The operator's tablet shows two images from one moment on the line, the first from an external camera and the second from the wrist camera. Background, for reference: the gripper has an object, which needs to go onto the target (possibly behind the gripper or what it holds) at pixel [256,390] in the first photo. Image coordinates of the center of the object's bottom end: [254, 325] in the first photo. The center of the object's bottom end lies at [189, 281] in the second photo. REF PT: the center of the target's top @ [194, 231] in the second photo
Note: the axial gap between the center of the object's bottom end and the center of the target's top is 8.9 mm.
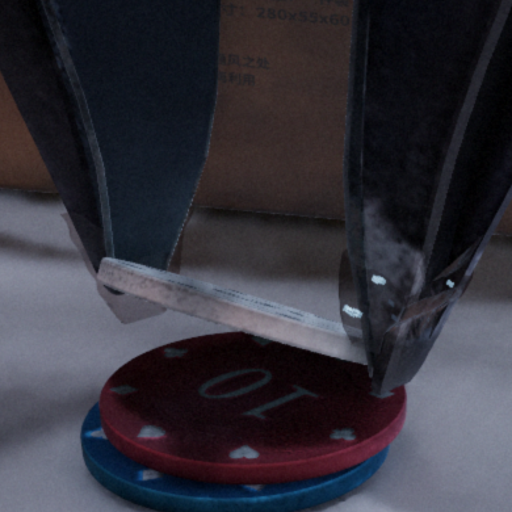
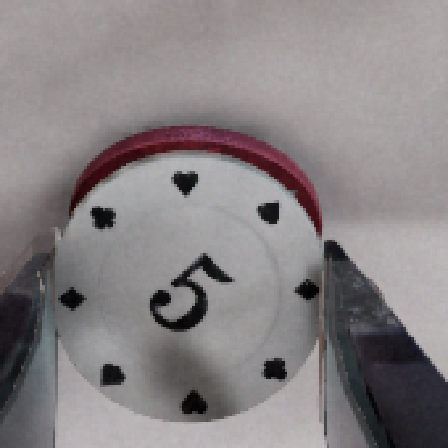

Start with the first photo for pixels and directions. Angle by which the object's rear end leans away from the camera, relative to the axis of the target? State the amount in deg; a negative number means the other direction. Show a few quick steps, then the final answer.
If it were straight, the object would be seen about 66° from end-on
It's seen about 87° from end-on
Its rear end leans 87 - 66 = 21° further from the camera, so its leading end points nearer to the camera
Final answer: 21
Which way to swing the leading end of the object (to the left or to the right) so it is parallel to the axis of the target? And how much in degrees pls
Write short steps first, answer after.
Leading end at [254, 325]
10 mm back along its center line: [275, 249]
If it were straight, that would be at [250, 250]
The difference has a component of 25.0 px to the right
At about 8.24 px/mm, that's 25.0 / 8.24 = 3.0 mm
Its rear end leans asin(3.0 / 10) = 17° that way, so its leading end points to the left
Final answer: right, 17 deg
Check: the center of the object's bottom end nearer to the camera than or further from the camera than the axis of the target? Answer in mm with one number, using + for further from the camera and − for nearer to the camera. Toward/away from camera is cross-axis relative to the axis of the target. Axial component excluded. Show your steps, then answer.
The first photo: leading end at [254, 325], target at [256, 390]
The second photo: leading end at [189, 281], target at [194, 231]
Let g be the gap along the axis, d the offset away from the first photo's camera, and s the offset to the right in the first photo
s ≈ 0.1 mm
In the first photo it looks 8.1 mm out along the axis: 0.9 g + 0.44 d = 8.1
In the second photo it looks 6.8 mm out along the axis: 0.79 g - 0.45 d - 0.42 s = 6.8
Solving: g = 8.8 mm, d = 0.3 mm
Final answer: 0.3
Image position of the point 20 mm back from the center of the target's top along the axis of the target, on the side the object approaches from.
[249, 242]
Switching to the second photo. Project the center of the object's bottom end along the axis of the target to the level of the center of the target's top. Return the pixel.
[193, 229]
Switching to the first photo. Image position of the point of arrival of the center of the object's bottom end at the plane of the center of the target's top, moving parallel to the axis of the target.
[257, 388]
